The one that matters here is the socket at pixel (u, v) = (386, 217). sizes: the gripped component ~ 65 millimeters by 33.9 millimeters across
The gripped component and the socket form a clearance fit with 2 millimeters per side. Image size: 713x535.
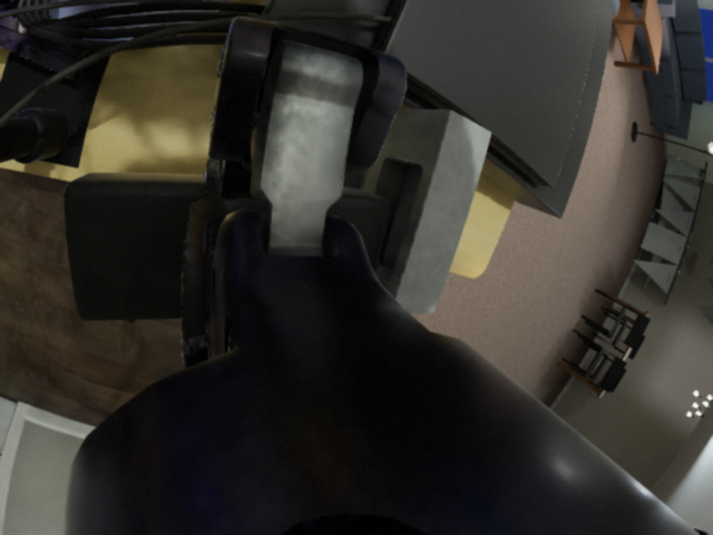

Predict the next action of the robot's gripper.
Tilt the gripped component's back end 3° up in the image, pivoting on its leading end. Shift the gripped component 19.2 mm up in the image and 11.1 mm closer to the camera. Then push it straight in.

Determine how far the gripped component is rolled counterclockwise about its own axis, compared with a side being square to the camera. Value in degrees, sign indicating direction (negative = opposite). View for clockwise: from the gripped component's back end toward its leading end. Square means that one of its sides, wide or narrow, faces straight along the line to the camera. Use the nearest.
-19
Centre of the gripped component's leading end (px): (367, 247)
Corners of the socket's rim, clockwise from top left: (384, 155), (424, 163), (388, 286), (356, 260)
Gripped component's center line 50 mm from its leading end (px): (287, 246)
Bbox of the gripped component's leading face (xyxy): [346, 191, 394, 306]
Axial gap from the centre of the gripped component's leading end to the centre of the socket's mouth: 2.7 mm
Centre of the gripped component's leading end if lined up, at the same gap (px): (383, 216)
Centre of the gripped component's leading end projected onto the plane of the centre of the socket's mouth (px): (371, 248)
